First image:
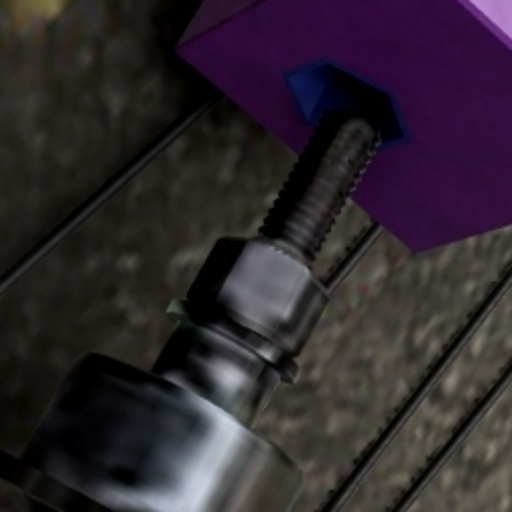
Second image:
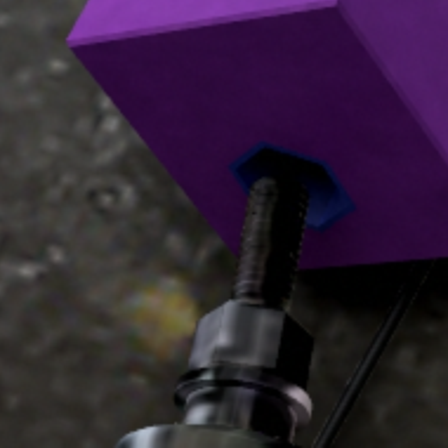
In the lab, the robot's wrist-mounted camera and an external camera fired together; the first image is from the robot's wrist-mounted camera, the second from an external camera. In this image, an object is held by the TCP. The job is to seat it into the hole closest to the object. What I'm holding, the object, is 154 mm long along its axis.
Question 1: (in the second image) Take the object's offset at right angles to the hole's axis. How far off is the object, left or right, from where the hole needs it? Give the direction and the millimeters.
1.2 mm left
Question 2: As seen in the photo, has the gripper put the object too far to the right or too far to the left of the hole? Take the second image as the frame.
It has put it too far to the left.
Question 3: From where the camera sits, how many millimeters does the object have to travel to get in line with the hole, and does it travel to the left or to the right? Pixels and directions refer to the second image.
1.2 mm, to the right
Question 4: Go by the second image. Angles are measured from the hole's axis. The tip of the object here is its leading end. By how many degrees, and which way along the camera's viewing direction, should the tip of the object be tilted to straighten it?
5° away from the camera
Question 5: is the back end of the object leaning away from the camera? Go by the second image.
yes
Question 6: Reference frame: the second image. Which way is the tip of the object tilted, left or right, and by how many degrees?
Left, 14 degrees
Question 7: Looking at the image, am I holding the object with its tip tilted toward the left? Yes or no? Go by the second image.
Yes
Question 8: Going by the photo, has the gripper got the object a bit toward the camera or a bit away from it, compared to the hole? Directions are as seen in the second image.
A bit toward the camera, 2.2 mm.
